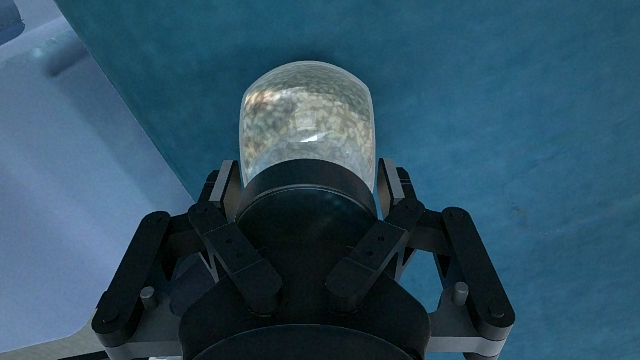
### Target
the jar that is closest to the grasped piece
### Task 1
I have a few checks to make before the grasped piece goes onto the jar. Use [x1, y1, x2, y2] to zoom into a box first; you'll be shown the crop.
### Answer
[200, 90, 430, 320]
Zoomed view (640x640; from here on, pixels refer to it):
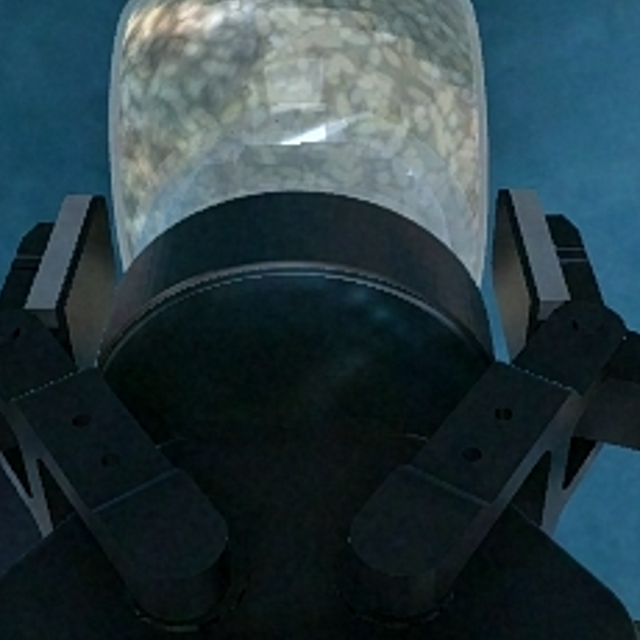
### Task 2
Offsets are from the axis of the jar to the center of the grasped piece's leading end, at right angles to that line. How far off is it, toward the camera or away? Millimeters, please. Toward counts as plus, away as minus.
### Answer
-2.5 mm
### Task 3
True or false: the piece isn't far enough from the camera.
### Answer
False
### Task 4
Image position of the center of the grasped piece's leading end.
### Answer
[299, 348]
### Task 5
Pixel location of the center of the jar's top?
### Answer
[304, 328]
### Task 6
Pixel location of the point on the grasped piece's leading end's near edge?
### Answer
[300, 187]
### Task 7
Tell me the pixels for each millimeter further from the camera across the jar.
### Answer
4.4
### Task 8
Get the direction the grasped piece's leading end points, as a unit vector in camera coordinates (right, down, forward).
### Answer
[-0.01, -0.59, 0.81]
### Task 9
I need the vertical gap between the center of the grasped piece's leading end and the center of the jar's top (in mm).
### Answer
2.4
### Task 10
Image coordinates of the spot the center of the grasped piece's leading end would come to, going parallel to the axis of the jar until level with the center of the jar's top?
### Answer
[299, 339]
